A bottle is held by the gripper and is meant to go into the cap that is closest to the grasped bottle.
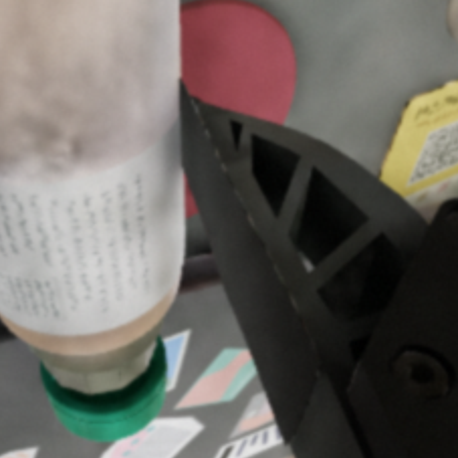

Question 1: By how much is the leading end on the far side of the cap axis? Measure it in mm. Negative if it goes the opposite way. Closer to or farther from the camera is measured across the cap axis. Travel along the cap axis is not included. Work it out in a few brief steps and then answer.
Leading end at [98, 342], cap at [102, 357]
Gap along the axis ≈ 11.4 mm
Pushed straight in, it lands at [102, 365]
Its miss has a component of 7.4 px nearer to the camera
Scale that way ≈ 2.59 px/mm
Offset = 7.4 / 2.59 = 2.9 mm
Final answer: -2.9
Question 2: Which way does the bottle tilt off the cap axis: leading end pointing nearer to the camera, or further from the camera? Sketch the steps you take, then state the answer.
Leading end at [98, 342]
50 mm back along its center line: [74, 222]
If it were straight, that would be at [74, 216]
The difference has a component of 6.3 px nearer to the camera
At about 2.55 px/mm, that's 6.3 / 2.55 = 2.5 mm
Its back end leans asin(2.5 / 50) = 3° that way, so its leading end points further from the camera
Final answer: Further
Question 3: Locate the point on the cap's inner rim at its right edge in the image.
[155, 347]
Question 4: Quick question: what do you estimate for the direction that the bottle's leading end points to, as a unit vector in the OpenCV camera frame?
[0.11, 0.74, 0.67]
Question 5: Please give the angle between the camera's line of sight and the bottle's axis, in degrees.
36 deg
